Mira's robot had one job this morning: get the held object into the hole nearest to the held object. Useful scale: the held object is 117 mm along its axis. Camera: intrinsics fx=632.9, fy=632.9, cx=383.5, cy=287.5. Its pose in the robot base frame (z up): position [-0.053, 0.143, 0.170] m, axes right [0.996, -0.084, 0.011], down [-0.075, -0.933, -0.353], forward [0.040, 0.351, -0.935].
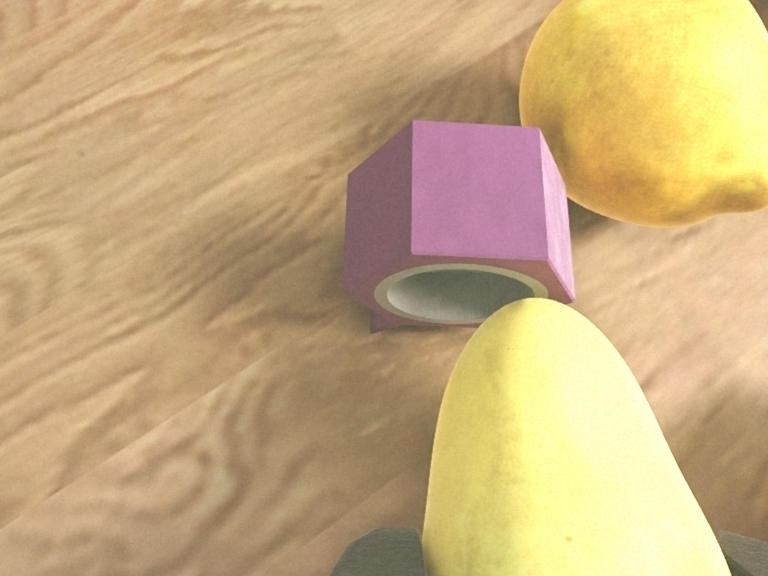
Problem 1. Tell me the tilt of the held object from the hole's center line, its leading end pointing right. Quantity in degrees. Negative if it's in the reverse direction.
-1

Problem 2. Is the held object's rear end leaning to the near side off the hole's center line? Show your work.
If it were straight, the held object would be seen about 71° from end-on
It's seen about 67° from end-on
Its rear end leans 71 - 67 = 4° to the near side, so its leading end points to the far side
Final answer: yes

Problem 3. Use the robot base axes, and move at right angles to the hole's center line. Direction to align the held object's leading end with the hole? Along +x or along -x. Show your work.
Move right ≈ -17.4 mm, along [0.98, -0.11, 0.19]
Move to the far side ≈ 1.8 mm, along [0.18, -0.02, -0.98]
x: -17.4 × 0.98 + 1.8 × 0.18 = -16.7 mm
Final answer: -x

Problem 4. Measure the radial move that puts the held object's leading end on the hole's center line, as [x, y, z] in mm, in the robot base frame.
[-16.7, 1.9, -5.0]

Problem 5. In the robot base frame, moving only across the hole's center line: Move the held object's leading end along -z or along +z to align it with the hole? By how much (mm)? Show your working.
Move right ≈ -17.4 mm, along [0.98, -0.11, 0.19]
Move to the far side ≈ 1.8 mm, along [0.18, -0.02, -0.98]
z: -17.4 × 0.19 + 1.8 × -0.98 = -5.1 mm
Final answer: 5.1 mm -z

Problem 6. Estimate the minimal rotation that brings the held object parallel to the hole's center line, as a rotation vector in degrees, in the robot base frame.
[3, 0, 0]
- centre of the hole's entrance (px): [459, 297]
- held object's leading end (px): [532, 302]
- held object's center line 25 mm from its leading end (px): [539, 405]
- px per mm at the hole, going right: 4.0
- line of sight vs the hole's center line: 70 deg
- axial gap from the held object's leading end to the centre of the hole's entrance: 2.6 mm
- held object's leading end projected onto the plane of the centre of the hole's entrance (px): [531, 292]
